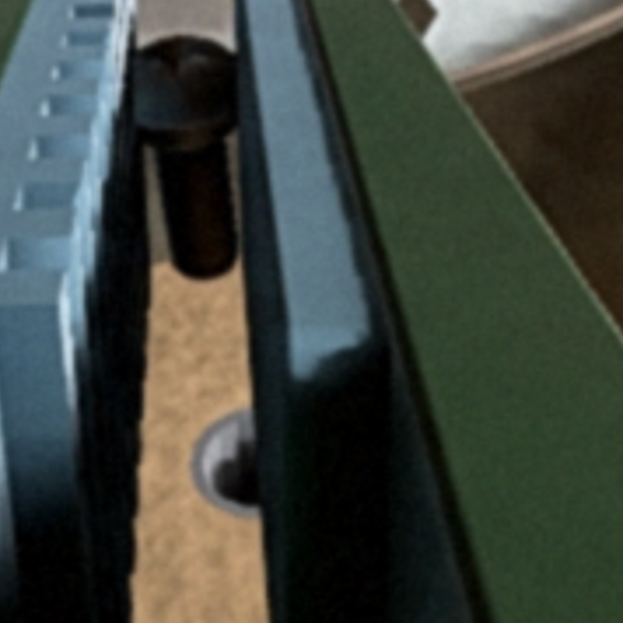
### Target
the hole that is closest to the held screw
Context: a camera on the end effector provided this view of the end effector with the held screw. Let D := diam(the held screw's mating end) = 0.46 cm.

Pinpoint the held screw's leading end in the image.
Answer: (206, 259)
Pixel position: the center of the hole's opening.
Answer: (260, 459)
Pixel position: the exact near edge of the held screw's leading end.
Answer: (208, 283)
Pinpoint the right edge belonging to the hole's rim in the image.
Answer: (318, 451)
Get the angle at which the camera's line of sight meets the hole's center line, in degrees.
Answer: 40
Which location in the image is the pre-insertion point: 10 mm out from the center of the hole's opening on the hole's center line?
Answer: (248, 353)
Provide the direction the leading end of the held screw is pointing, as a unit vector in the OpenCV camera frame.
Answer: [0.08, 0.80, 0.60]
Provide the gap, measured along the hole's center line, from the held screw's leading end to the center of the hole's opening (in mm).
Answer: 11.0
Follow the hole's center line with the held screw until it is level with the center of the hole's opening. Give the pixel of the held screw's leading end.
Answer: (221, 375)
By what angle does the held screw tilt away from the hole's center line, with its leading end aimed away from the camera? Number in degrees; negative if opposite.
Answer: 0
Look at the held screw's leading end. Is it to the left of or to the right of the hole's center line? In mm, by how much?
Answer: 2.0 mm left
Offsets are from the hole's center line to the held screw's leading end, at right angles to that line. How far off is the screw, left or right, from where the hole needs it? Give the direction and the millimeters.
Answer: 2.0 mm left
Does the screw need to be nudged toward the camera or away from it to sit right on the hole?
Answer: Toward it
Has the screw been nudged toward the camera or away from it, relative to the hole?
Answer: Away from it
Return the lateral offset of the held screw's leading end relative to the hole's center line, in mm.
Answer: 8.2
